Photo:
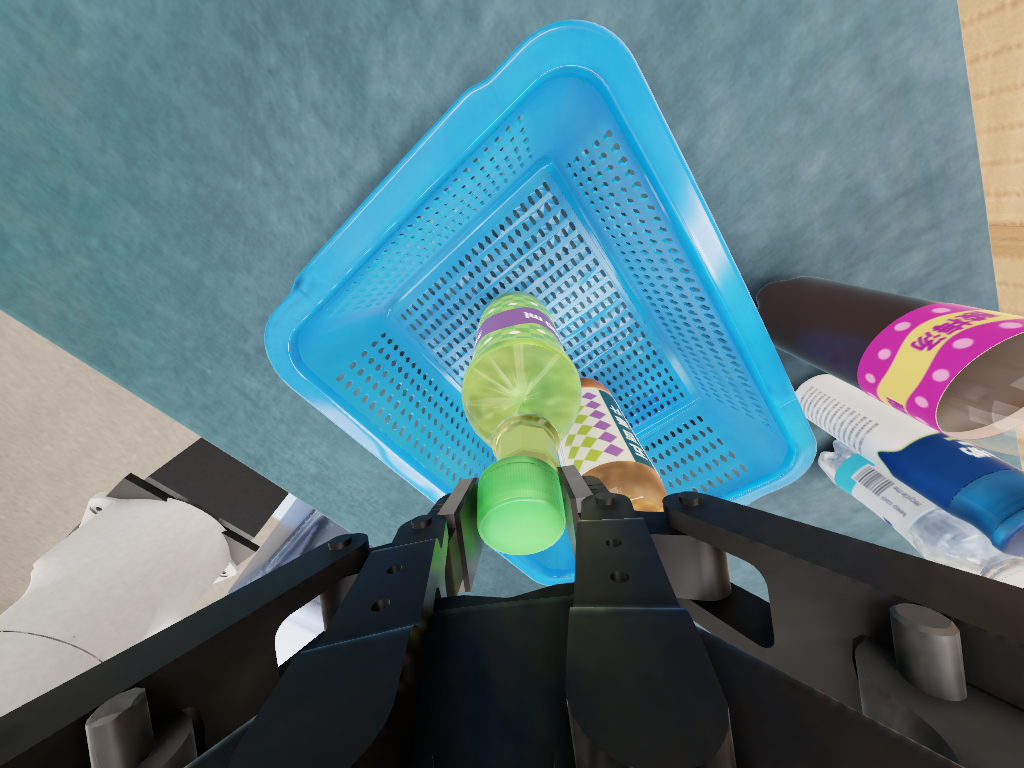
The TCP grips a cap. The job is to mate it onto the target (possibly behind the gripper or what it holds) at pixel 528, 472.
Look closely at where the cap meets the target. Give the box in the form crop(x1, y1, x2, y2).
crop(440, 440, 600, 600)
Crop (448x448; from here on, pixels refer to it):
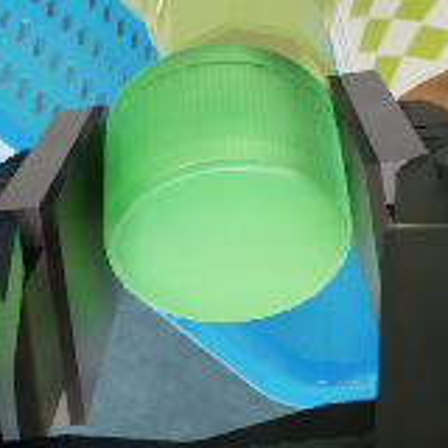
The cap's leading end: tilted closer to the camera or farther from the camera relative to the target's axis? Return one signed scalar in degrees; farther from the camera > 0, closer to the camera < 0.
-1
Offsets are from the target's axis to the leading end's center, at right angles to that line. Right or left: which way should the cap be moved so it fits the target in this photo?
right
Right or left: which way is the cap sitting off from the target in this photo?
left
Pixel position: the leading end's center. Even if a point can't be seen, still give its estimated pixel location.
(221, 131)
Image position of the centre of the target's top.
(246, 91)
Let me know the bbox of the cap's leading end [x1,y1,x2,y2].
[107, 42, 335, 210]
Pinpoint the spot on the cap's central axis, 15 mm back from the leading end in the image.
(227, 224)
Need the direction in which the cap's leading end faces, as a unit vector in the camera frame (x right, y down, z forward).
[-0.03, -0.47, 0.88]
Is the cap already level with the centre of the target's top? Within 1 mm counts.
no
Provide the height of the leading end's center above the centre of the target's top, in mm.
7 mm
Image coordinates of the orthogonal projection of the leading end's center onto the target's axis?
(249, 125)
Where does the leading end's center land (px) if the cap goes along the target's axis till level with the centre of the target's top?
(219, 96)
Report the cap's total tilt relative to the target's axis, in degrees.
1°
